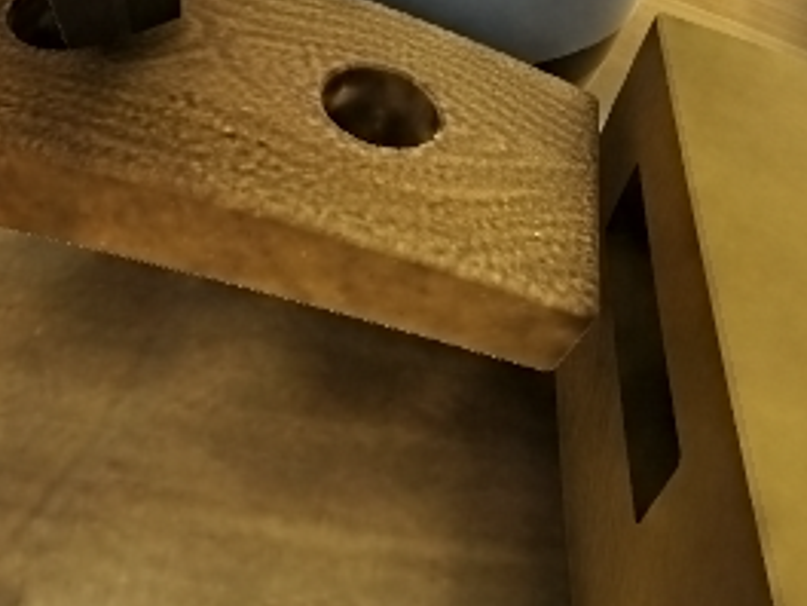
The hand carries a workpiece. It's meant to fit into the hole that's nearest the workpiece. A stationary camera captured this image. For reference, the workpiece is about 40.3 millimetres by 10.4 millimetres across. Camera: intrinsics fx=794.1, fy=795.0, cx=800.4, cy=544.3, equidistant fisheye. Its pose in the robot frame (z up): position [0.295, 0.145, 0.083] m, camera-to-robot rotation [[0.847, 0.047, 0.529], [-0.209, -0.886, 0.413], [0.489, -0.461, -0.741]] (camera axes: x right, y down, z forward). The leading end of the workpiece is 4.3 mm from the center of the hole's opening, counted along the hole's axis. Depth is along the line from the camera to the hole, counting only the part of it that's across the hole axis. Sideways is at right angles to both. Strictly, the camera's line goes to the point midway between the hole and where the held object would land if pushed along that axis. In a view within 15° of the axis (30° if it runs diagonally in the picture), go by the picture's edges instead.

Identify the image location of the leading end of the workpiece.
[579, 219]
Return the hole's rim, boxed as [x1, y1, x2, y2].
[604, 158, 681, 527]
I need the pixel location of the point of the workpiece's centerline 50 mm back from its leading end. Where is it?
[167, 80]
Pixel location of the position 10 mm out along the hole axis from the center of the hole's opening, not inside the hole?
[538, 306]
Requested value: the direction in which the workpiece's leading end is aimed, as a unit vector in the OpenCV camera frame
[0.73, 0.16, 0.66]
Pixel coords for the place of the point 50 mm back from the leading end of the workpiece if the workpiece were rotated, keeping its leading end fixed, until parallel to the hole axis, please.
[156, 166]
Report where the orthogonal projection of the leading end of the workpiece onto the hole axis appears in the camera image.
[594, 314]
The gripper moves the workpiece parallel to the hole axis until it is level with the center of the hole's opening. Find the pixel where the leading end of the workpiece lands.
[613, 225]
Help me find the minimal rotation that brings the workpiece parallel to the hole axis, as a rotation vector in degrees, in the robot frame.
[0, -12, 1]
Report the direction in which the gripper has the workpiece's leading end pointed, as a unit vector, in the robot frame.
[0.98, -0.02, -0.21]
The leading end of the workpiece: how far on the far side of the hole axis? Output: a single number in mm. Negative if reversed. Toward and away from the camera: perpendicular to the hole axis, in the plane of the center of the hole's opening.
16
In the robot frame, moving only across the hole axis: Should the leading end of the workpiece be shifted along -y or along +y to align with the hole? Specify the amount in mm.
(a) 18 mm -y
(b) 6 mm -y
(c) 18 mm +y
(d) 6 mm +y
a
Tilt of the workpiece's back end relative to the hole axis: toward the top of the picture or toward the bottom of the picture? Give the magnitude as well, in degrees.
up, 10°
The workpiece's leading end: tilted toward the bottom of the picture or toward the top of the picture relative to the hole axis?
down
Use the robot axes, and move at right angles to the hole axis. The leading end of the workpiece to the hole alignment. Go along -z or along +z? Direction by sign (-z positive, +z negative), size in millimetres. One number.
-3
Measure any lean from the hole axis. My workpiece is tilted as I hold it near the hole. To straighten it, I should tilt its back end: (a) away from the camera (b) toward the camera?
a
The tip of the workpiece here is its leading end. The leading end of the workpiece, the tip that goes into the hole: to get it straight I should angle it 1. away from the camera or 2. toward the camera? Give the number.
2
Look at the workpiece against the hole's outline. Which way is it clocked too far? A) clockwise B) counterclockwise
A
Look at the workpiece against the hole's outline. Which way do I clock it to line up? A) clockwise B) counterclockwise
B
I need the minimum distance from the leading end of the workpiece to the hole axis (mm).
18 mm
